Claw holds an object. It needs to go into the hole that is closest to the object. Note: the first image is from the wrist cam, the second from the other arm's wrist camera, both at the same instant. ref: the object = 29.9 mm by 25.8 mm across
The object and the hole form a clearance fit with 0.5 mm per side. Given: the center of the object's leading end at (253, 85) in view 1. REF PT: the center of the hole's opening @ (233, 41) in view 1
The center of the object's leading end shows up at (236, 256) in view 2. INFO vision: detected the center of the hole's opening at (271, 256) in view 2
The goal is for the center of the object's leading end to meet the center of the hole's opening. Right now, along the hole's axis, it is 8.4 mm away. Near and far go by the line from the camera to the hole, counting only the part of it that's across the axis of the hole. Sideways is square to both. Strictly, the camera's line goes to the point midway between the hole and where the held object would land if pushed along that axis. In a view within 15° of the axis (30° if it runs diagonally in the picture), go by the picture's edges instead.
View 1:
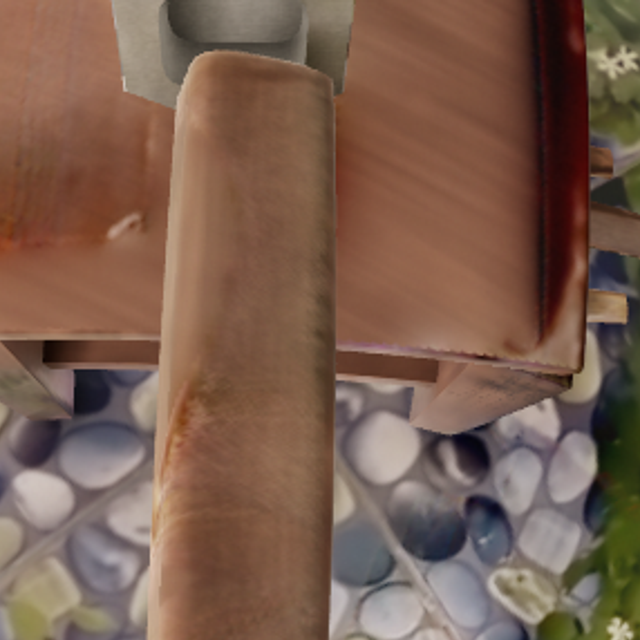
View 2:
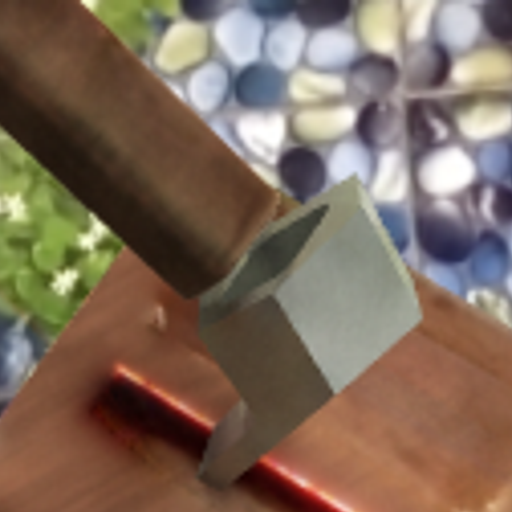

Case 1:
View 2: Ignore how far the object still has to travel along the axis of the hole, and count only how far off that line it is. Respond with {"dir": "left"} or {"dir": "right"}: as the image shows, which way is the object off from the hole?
{"dir": "left"}
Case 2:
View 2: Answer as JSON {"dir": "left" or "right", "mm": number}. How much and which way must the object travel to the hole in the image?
{"dir": "right", "mm": 7.4}
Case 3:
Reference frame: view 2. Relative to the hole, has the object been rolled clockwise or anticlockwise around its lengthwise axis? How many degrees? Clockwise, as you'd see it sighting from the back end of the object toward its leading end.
Clockwise, 15.9°
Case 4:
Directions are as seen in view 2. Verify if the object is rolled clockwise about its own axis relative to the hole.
Yes
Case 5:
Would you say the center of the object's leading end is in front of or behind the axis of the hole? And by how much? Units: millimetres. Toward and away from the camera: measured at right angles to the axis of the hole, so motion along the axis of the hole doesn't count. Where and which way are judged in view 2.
Behind, 0.4 mm
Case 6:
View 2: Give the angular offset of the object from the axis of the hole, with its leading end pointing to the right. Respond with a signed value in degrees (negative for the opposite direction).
9.6
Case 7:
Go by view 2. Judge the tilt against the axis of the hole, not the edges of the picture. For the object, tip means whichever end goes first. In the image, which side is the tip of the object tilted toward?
Right
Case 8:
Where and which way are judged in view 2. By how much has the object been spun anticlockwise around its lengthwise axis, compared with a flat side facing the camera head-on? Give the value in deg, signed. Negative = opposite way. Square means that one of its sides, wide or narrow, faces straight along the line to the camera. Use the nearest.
32.2
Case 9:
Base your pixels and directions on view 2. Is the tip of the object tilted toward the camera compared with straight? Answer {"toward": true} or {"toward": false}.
{"toward": true}
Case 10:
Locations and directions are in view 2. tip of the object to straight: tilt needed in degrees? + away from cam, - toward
+8.7°
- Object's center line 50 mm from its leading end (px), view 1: (248, 286)
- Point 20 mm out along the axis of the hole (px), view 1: (231, 95)
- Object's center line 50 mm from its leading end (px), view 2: (132, 156)
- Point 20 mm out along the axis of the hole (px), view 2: (242, 207)
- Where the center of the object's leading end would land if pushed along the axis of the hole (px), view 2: (248, 276)
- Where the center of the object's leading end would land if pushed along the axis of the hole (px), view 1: (253, 63)
